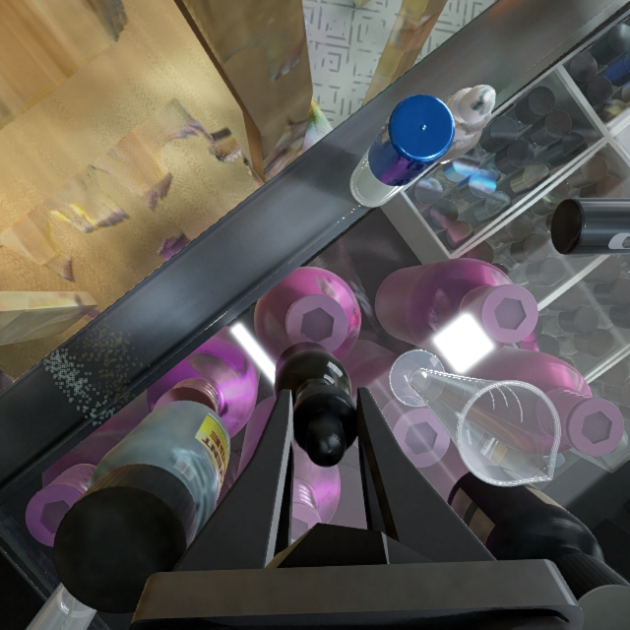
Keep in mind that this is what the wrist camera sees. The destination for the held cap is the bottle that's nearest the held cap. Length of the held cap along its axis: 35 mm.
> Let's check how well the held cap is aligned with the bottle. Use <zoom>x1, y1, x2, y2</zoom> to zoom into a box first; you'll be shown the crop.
<zoom>260, 360, 410, 510</zoom>
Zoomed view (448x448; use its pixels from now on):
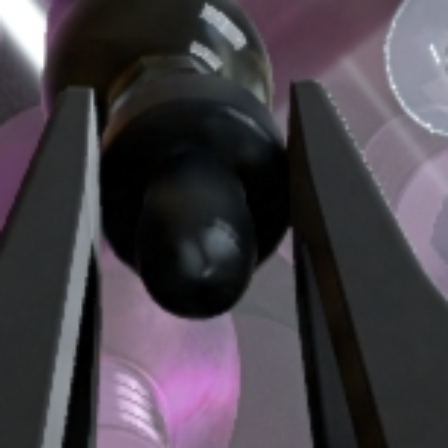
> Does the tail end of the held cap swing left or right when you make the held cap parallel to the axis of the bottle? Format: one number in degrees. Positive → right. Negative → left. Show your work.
Leading end at (192, 163)
30 mm back along its center line: (196, 259)
If it were straight, that would be at (223, 239)
The difference has a component of 26.5 px left
At about 10.38 px/mm, that's 26.5 / 10.38 = 2.6 mm
Its tail end leans asin(2.6 / 30) = 5° that way, so its leading end points right
Answer: 5
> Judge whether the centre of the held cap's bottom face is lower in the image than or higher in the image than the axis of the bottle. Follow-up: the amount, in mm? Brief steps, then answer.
Leading end at (192, 163), bottle at (171, 127)
Gap along the axis ≈ 28.9 mm
Pushed straight on, it lands at (172, 110)
Its miss has a component of 16.2 px up in the image
Scale that way ≈ 7.37 px/mm
Offset = 16.2 / 7.37 = 2.2 mm
Answer: 2.2 mm higher
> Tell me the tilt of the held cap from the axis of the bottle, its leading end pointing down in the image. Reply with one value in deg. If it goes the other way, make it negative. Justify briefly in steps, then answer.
Leading end at (192, 163)
30 mm back along its center line: (196, 259)
If it were straight, that would be at (223, 239)
The difference has a component of 19.6 px down in the image
At about 10.37 px/mm, that's 19.6 / 10.37 = 1.9 mm
Its tail end leans asin(1.9 / 30) = 4° that way, so its leading end points up in the image
Answer: -4
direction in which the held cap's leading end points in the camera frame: [0.01, -0.11, 0.99]
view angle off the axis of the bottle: 13°
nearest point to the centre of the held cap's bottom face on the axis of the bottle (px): (192, 182)
